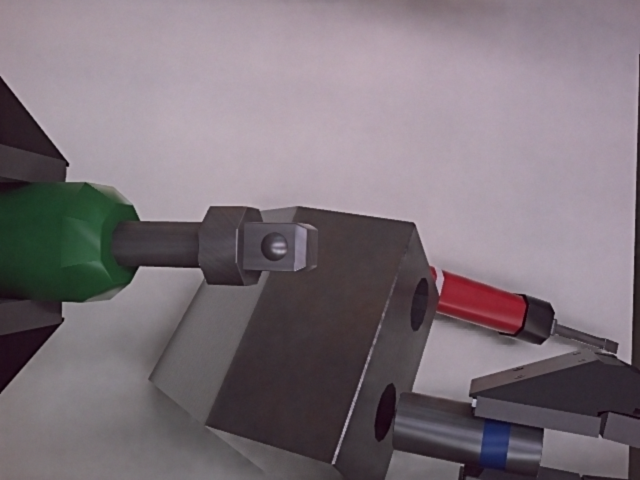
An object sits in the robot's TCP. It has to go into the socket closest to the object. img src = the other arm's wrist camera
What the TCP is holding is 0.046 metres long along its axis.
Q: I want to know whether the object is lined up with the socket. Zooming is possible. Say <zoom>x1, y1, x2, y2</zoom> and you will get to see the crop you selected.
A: <zoom>310, 230, 560, 480</zoom>
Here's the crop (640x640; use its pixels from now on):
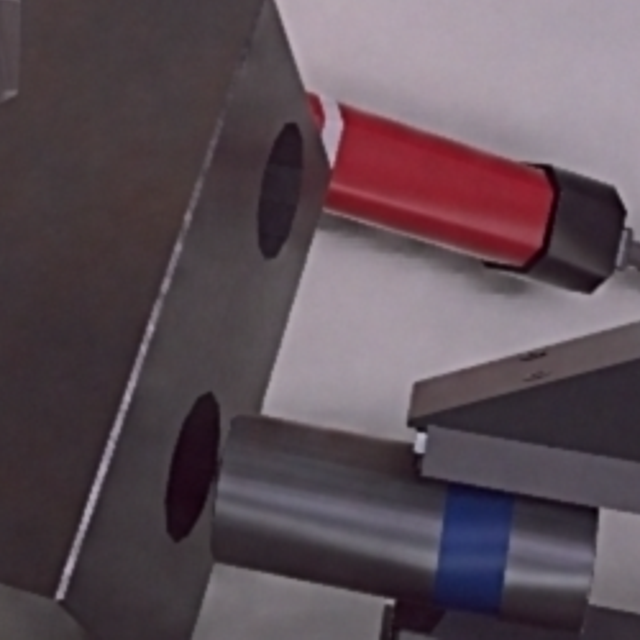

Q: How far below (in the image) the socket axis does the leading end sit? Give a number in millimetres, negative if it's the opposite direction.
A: +1

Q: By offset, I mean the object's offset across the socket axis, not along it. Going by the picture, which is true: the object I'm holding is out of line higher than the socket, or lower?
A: lower

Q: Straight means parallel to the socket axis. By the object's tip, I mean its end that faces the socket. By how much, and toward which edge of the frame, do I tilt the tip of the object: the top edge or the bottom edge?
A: 4° toward the top edge

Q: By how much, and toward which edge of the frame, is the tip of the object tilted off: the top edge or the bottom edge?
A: 4° toward the bottom edge

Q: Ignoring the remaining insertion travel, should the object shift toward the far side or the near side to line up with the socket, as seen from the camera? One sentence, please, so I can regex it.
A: It should shift toward the far side.

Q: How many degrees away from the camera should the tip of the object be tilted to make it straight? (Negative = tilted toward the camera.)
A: 9°

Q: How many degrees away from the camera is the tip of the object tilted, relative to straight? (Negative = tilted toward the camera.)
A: -9°

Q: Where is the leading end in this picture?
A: [225, 485]

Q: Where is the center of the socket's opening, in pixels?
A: [193, 466]

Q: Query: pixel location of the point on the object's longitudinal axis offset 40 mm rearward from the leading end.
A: [540, 547]

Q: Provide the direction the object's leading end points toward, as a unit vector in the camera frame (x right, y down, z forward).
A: [-0.96, -0.13, 0.26]

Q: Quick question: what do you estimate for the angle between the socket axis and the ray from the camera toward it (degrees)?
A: 73°

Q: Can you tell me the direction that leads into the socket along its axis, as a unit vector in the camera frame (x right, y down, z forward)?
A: [-0.90, -0.14, 0.42]

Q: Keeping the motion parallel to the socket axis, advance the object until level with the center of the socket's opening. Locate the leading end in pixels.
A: [181, 473]

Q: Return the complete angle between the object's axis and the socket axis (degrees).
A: 10°
